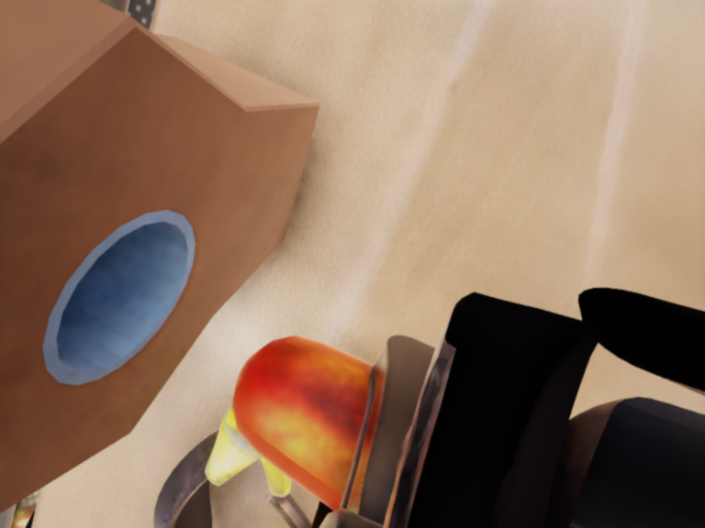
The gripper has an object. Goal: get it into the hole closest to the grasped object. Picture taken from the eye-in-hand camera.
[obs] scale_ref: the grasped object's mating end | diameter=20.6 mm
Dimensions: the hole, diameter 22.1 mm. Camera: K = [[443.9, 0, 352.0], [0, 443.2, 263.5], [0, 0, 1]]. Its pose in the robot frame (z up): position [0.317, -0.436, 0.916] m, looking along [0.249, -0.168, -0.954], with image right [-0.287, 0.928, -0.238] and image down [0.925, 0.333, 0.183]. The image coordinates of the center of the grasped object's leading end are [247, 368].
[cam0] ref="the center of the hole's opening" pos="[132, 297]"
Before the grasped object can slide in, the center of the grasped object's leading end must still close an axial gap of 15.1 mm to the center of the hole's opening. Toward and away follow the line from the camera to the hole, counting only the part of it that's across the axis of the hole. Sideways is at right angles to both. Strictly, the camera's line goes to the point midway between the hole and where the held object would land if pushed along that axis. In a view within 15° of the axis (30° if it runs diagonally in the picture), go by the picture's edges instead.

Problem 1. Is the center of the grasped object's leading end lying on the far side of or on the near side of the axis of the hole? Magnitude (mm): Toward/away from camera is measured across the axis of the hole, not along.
14.7 mm to the far side
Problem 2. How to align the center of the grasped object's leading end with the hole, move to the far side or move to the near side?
Near side
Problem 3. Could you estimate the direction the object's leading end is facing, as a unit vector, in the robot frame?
[-0.13, -0.99, -0.05]
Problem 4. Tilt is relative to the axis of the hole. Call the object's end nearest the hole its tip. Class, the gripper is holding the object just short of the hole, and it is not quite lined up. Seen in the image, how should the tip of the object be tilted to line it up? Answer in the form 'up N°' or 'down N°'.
down 2°
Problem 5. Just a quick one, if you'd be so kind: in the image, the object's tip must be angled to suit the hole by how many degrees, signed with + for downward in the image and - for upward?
+2°
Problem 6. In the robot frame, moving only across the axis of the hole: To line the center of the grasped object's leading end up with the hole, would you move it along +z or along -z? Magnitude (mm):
11.9 mm +z
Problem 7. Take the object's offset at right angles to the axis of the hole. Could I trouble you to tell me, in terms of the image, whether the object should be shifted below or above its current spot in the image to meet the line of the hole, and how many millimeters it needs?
Above, 0.7 mm
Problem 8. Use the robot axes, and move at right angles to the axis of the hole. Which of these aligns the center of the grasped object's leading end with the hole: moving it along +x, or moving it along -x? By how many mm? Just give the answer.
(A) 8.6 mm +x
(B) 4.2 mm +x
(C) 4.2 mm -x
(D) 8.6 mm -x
D
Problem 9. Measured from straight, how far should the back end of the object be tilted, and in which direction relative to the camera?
3°, away from the camera
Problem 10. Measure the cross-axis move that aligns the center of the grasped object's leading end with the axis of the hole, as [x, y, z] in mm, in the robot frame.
[-8.6, 1.1, 11.9]
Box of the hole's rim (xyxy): [56, 222, 188, 372]
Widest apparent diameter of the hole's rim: 179 px
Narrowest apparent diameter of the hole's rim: 88 px
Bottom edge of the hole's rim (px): [77, 373]
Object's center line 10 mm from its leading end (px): [301, 400]
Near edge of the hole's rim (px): [86, 271]
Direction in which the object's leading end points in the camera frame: [-0.87, -0.46, 0.19]
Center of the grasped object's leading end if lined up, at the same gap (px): [228, 351]
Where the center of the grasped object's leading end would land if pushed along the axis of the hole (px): [169, 324]
